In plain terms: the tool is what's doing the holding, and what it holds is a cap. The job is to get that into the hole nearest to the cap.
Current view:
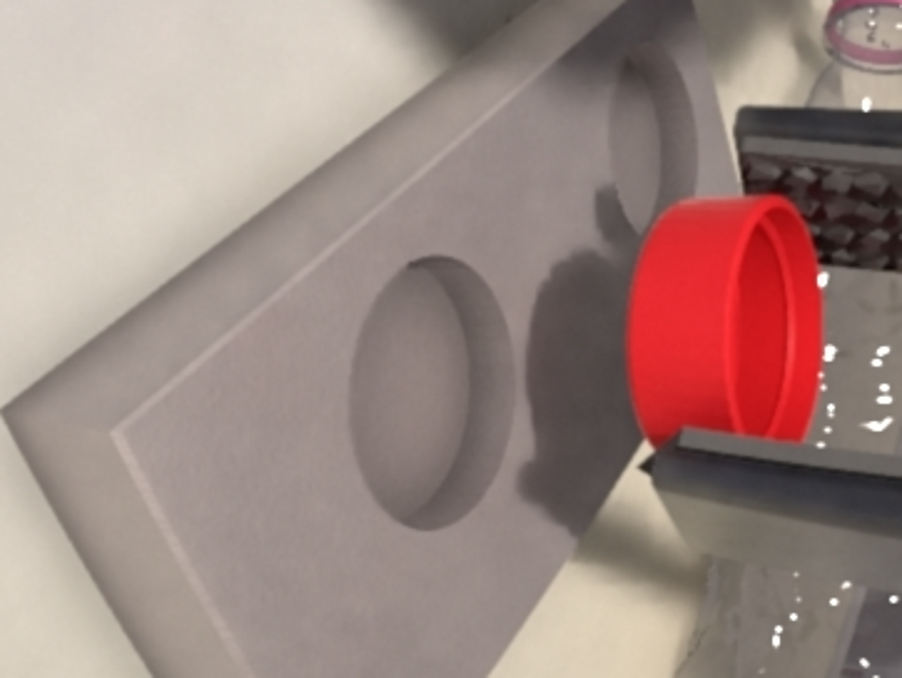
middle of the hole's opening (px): (439, 393)
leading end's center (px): (684, 334)
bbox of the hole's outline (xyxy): [348, 255, 515, 529]
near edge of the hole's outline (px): (348, 392)
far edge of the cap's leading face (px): (736, 337)
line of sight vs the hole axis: 54°
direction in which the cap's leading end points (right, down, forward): [-0.84, 0.09, 0.54]
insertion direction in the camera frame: [-0.84, 0.11, 0.54]
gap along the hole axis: 23.3 mm
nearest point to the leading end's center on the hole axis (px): (625, 403)
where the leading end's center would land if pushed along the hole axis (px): (509, 332)
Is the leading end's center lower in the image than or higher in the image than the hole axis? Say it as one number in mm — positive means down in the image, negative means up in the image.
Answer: -7.5
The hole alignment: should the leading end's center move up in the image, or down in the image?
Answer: down
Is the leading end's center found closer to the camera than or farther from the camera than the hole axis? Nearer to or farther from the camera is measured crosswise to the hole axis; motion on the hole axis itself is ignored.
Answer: farther
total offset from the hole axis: 15.7 mm
